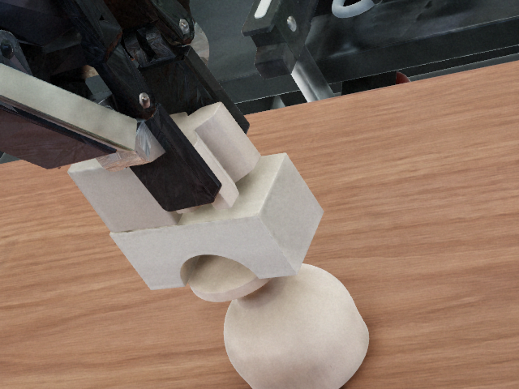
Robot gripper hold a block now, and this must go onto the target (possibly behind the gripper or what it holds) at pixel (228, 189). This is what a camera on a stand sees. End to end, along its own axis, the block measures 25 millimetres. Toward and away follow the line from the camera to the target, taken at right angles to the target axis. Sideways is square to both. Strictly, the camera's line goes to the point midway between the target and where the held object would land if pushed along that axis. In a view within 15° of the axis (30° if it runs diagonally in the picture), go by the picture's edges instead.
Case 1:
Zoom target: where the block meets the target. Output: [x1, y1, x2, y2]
[70, 60, 320, 310]
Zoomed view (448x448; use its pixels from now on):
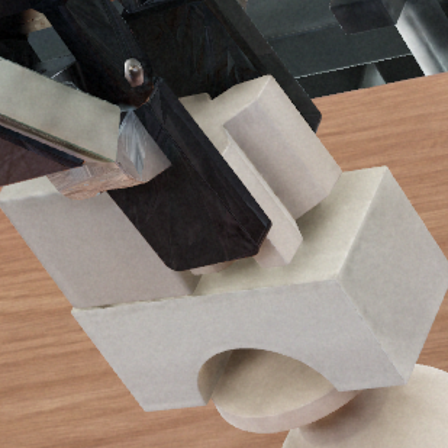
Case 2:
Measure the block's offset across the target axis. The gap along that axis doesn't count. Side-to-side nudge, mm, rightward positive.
1.7 mm
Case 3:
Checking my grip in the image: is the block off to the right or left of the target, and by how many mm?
Left, 1.7 mm
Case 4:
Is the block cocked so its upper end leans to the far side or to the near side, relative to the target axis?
Far side
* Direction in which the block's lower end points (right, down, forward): [0.52, 0.69, 0.51]
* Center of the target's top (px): (284, 230)
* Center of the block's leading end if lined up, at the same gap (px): (272, 212)
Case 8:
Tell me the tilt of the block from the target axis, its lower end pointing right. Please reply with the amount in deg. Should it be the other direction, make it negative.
3.2
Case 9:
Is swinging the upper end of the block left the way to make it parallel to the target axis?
No
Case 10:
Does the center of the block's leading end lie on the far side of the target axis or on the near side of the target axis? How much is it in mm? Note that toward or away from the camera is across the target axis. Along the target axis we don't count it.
2.4 mm to the near side
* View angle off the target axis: 57.6°
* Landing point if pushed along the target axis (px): (280, 242)
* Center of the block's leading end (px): (268, 223)
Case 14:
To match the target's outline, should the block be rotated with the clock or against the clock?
against
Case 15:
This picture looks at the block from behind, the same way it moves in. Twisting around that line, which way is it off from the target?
Clockwise.
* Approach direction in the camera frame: [0.46, 0.70, 0.55]
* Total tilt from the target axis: 4.1°
